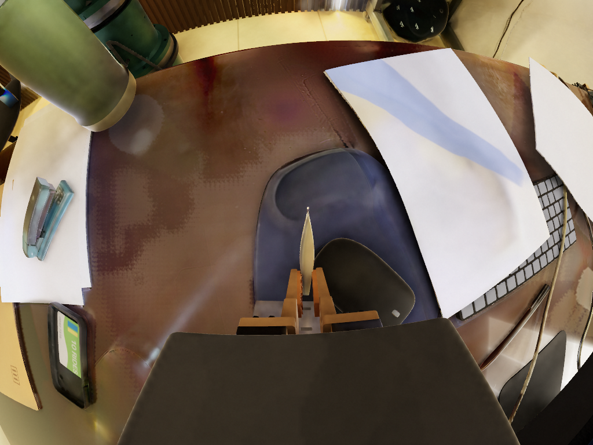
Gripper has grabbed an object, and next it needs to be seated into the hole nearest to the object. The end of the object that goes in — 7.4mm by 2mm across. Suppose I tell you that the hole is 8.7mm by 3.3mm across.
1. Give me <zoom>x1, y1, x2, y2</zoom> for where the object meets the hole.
<zoom>250, 230, 350, 330</zoom>
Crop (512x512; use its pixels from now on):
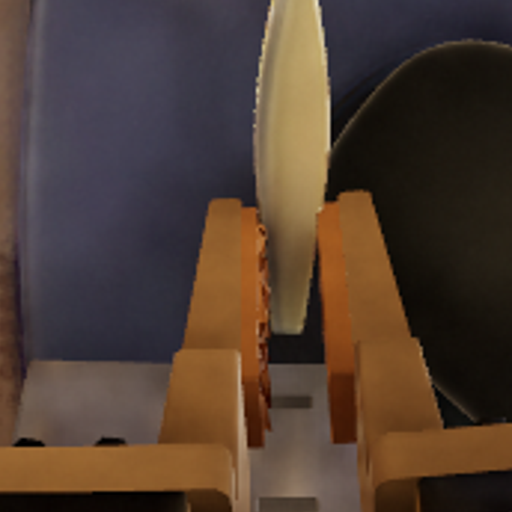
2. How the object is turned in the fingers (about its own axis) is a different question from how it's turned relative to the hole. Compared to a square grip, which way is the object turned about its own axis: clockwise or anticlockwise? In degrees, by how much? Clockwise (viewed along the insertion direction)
clockwise, 1.5°
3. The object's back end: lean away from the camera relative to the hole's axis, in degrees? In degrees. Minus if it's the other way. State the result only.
-5.6
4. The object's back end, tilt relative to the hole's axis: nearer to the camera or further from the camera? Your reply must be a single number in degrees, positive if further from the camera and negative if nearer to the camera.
-5.6
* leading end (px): (286, 329)
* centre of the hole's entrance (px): (284, 402)
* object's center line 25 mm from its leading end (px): (290, 191)
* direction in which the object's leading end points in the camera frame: [0.00, 0.89, 0.45]
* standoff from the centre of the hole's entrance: 14 mm
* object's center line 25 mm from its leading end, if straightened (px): (290, 181)
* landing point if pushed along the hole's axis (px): (285, 402)
